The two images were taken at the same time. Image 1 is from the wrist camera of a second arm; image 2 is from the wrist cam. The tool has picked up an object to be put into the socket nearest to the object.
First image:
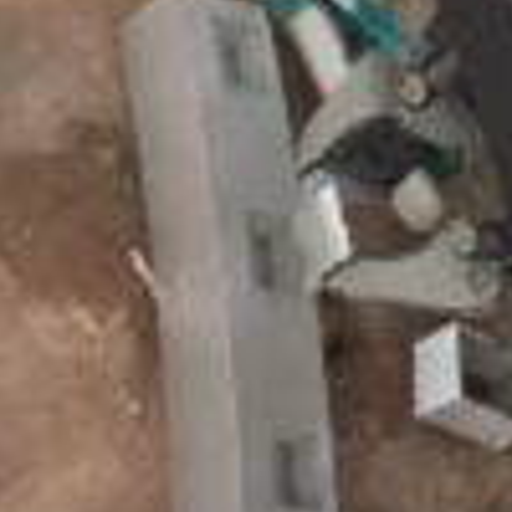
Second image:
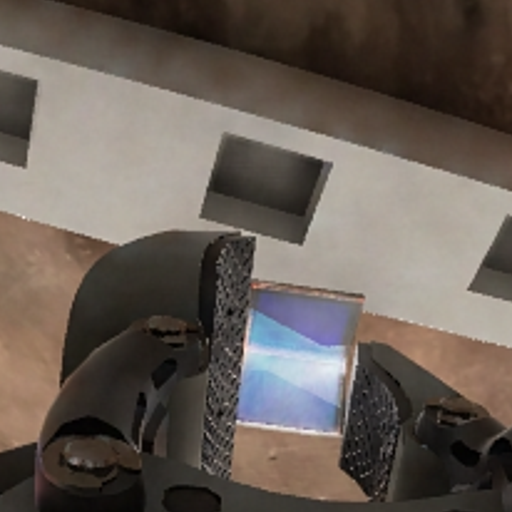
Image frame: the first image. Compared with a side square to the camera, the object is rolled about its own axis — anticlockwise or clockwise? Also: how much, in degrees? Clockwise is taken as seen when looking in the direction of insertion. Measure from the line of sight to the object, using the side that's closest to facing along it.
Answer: Hard to tell from this view: somewhere between 37 deg clockwise and 9 deg clockwise. A closer look or another angle would help.
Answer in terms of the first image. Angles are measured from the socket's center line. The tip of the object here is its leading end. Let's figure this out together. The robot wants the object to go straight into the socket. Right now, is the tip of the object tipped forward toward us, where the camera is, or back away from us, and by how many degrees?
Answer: Back away from us, 4 degrees.
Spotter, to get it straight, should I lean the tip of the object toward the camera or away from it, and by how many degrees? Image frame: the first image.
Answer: Toward the camera, 4°
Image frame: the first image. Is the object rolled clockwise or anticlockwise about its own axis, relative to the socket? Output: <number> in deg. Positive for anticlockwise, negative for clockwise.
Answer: 8
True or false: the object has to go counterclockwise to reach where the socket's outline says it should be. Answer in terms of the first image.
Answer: False.
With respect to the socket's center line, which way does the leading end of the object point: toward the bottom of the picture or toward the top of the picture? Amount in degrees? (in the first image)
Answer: 1 deg down
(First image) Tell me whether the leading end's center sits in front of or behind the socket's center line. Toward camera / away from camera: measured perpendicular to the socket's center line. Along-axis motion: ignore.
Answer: in front
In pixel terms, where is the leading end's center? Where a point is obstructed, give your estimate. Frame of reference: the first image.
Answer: [319, 250]
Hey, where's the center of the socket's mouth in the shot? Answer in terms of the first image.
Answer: [273, 251]
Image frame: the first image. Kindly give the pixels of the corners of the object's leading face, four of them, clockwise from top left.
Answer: [286, 213], [333, 213], [350, 286], [304, 288]
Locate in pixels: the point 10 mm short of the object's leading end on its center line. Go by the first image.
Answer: [340, 236]
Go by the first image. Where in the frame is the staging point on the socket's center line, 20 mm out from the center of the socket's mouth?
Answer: [316, 225]
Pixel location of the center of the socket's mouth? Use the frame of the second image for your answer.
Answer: [264, 191]
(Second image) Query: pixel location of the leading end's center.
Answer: [300, 323]
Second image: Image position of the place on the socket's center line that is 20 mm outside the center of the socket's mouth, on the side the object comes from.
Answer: [256, 245]
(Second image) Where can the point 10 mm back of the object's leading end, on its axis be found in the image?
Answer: [297, 361]
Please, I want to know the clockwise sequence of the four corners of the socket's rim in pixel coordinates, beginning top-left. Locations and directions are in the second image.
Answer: [223, 131], [333, 163], [302, 246], [198, 217]
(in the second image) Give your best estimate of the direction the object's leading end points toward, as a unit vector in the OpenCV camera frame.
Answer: [0.06, -0.58, 0.81]
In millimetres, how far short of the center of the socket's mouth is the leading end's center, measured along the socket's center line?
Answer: 28.0 mm
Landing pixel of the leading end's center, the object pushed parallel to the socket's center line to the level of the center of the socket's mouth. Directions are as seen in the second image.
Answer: [305, 240]
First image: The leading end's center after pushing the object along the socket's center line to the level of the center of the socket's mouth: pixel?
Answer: [257, 286]
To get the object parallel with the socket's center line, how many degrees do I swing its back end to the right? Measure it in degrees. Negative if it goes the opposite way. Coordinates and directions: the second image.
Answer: 0
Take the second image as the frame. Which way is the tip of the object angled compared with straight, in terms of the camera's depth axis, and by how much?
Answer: Toward the camera, 4°
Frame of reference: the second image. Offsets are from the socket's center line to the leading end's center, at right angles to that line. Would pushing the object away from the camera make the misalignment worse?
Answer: Yes
